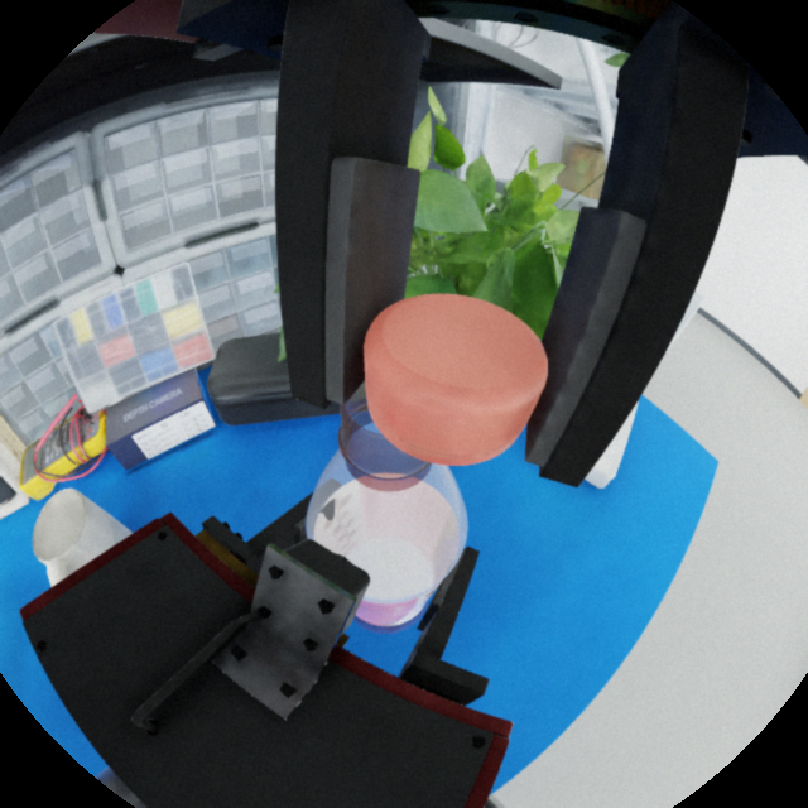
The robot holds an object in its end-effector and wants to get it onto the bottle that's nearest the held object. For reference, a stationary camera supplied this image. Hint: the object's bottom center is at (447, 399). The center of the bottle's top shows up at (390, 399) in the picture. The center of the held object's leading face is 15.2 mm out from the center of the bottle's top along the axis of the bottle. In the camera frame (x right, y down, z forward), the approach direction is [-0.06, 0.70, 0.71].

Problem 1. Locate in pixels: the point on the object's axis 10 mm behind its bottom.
(456, 357)

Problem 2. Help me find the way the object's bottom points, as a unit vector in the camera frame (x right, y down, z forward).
[-0.06, 0.68, 0.73]

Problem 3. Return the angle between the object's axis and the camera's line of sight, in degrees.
45°

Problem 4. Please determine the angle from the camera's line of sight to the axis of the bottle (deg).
45°

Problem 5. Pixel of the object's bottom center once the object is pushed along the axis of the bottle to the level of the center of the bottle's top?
(436, 449)

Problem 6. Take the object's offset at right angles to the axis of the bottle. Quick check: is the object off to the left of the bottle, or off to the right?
It's off to the right.

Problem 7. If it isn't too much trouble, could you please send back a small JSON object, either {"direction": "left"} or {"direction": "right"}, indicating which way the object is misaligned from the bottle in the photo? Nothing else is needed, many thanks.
{"direction": "right"}

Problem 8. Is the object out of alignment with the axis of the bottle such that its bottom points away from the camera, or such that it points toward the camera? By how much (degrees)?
Away, 2°

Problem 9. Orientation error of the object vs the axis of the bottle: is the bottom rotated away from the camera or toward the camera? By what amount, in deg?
Away, 2°

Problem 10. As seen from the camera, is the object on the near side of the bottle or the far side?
near
